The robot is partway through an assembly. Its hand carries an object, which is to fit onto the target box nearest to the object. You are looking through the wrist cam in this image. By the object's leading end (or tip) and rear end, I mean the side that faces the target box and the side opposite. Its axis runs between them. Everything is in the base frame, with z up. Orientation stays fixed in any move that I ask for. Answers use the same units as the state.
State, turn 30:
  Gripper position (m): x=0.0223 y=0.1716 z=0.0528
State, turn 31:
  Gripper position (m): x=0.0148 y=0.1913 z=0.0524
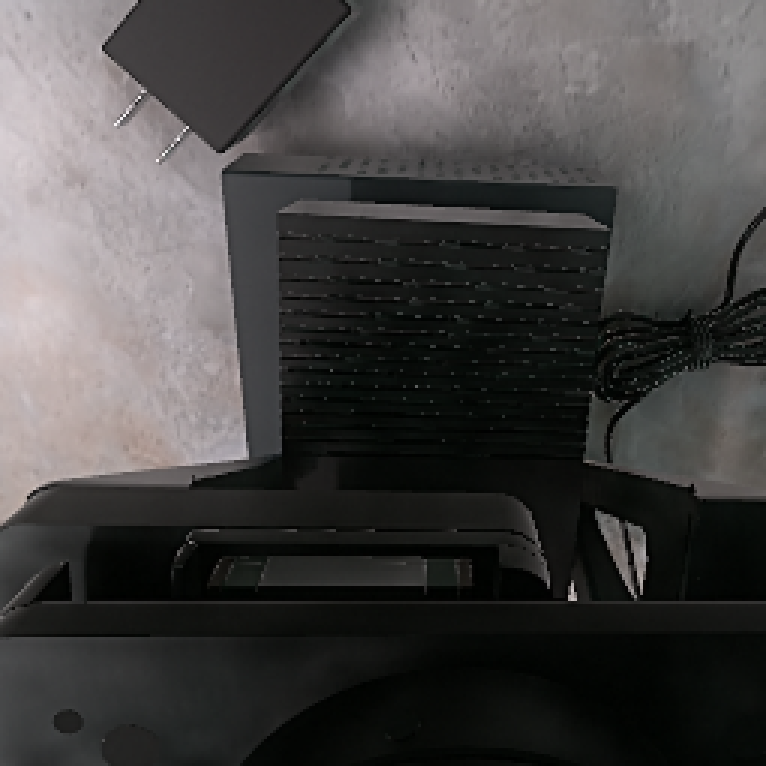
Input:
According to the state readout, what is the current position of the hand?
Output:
x=0.0148 y=0.1913 z=0.0524
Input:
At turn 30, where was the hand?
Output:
x=0.0223 y=0.1716 z=0.0528
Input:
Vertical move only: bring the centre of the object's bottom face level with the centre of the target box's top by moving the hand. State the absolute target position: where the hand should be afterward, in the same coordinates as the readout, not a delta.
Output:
x=0.0148 y=0.1913 z=0.0299
